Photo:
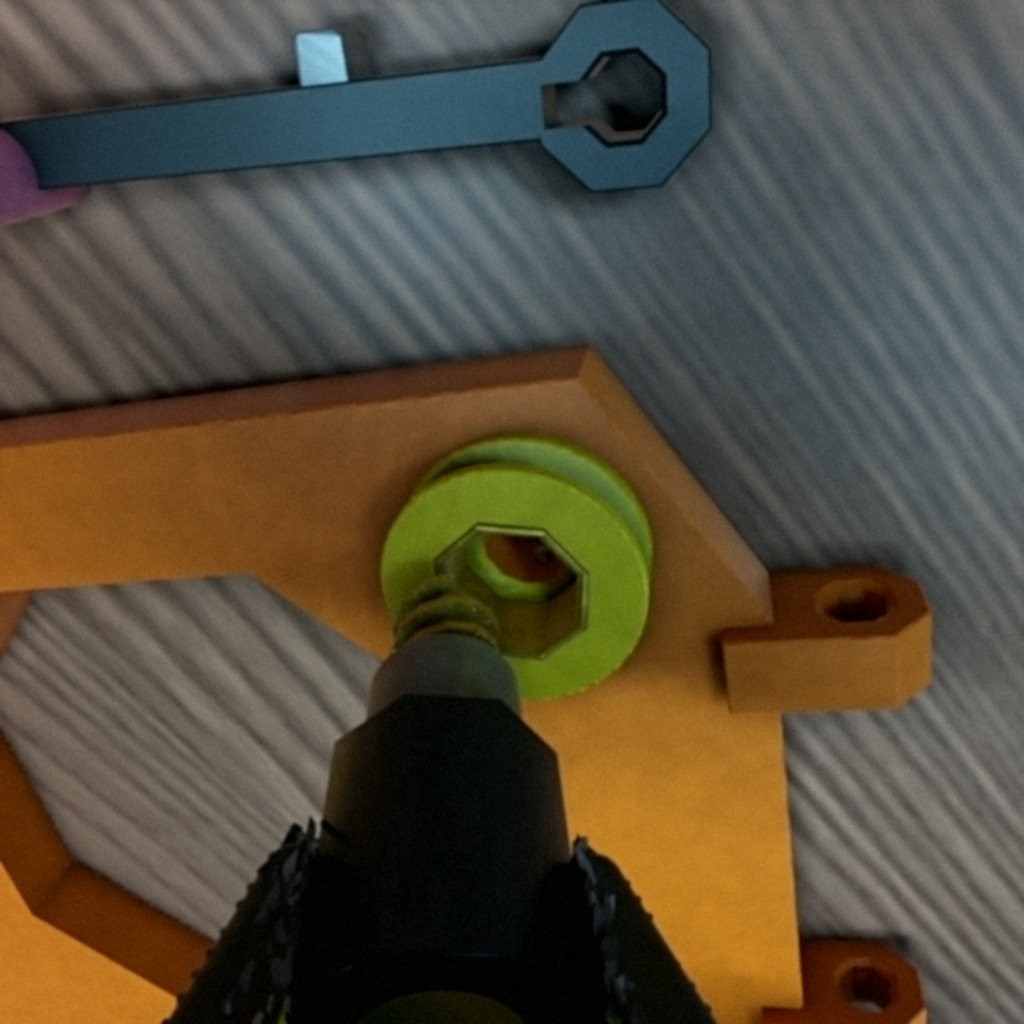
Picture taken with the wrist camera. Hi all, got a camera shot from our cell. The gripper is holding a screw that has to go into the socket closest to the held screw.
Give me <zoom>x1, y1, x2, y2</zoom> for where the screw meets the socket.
<zoom>190, 430, 700, 940</zoom>
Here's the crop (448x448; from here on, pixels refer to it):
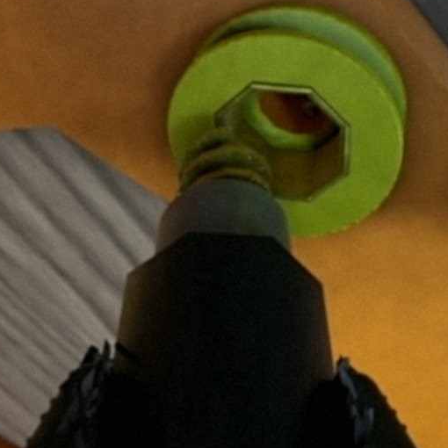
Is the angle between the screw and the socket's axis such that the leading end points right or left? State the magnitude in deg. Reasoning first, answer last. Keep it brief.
Leading end at (225,160)
30 mm back along its center line: (222,322)
If it were straight, that would be at (155,318)
The difference has a component of 64.0 px right
At about 9.5 px/mm, that's 64.0 / 9.5 = 6.7 mm
Its back end leans asin(6.7 / 30) = 13° that way, so its leading end points left
=> Left, 13 deg
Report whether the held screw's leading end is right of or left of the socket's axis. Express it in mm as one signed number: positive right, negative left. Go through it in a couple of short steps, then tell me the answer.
Leading end at (225,160), socket at (281,145)
Gap along the axis ≈ 5.1 mm
Pushed straight in, it lands at (233,140)
Its miss has a component of 46.0 px left
Scale that way ≈ 7.01 px/mm
Offset = 46.0 / 7.01 = 6.6 mm
=> -6.6
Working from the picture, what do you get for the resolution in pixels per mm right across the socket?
7.0
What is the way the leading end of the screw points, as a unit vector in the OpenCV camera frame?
[-0.05, -0.47, 0.88]
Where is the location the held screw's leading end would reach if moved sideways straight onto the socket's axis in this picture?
(274,165)
